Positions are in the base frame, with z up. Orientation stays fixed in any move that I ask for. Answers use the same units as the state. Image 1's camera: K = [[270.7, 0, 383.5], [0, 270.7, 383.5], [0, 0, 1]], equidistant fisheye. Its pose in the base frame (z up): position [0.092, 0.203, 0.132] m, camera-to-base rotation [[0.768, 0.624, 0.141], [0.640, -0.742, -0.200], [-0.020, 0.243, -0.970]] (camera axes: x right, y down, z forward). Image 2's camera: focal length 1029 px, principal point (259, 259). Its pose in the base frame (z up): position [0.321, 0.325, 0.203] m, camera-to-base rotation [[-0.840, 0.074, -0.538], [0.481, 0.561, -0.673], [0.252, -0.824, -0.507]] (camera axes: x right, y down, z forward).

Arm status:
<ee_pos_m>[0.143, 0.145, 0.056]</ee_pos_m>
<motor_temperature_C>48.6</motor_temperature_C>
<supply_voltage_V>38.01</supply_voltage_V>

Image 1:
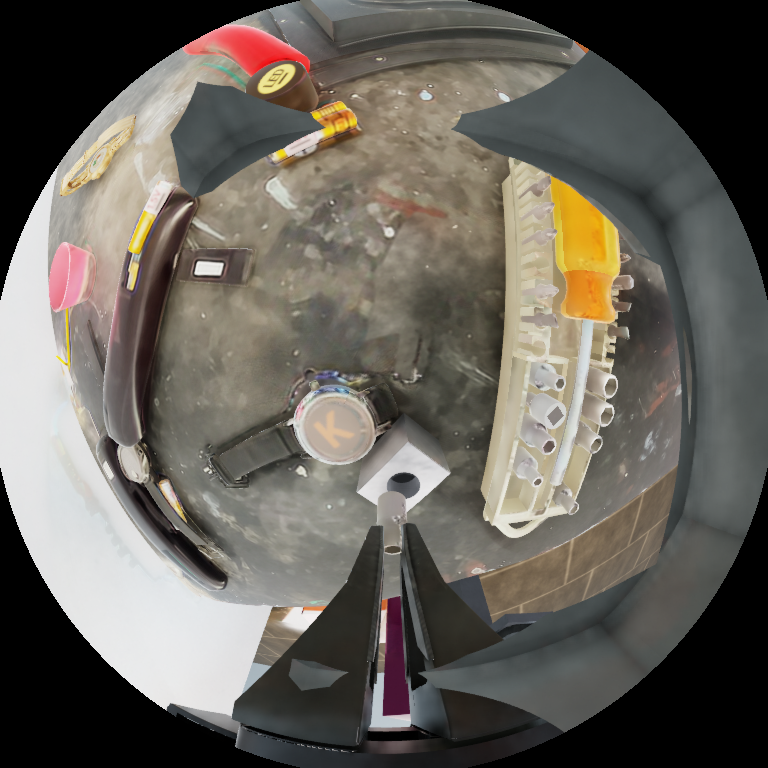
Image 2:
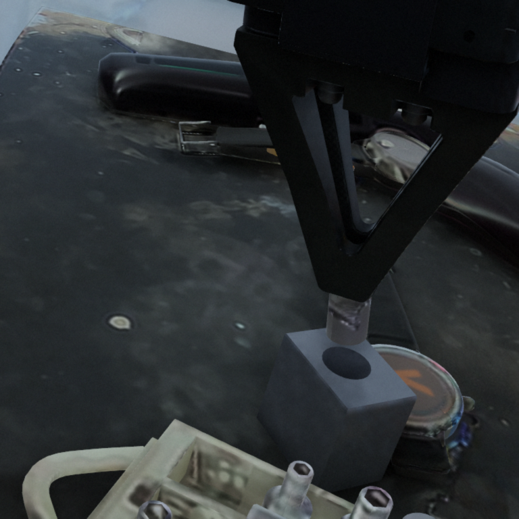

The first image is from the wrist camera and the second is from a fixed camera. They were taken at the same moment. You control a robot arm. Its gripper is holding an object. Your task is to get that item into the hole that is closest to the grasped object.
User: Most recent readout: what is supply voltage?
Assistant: 38.01 V
